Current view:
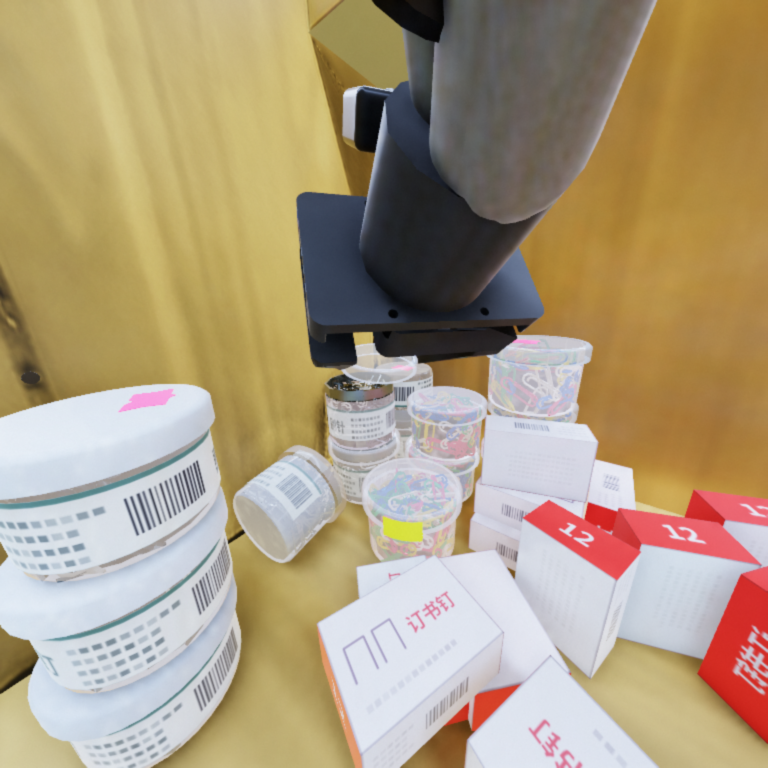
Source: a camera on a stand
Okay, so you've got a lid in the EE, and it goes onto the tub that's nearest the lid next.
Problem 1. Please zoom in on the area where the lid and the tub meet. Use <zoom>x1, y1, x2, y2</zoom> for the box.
<zoom>290, 270, 460, 440</zoom>
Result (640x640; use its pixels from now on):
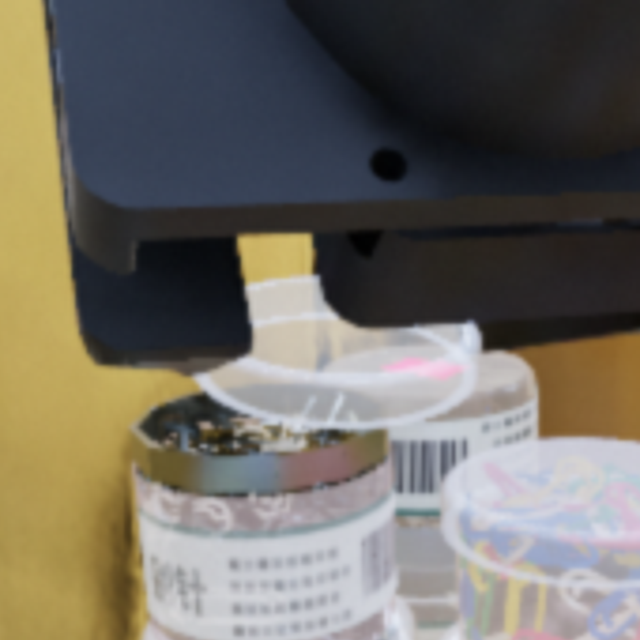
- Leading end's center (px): (335, 364)
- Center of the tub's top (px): (261, 415)
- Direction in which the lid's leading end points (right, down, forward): [-0.04, 0.89, 0.45]
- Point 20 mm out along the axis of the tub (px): (254, 312)
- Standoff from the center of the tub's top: 7.7 mm
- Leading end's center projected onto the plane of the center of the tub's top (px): (336, 402)

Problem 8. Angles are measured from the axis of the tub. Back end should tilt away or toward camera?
away

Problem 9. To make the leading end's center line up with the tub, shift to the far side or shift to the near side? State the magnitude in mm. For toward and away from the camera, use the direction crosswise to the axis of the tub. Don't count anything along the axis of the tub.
Hard to tell from this view: probably between 10.0 mm to the near side and 1.0 mm to the far side. I'd look again from closer, or from another side.

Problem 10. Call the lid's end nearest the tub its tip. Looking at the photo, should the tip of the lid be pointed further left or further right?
It should be pointed further right.

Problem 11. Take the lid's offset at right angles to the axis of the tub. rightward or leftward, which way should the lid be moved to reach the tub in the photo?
leftward

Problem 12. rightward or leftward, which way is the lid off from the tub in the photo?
rightward
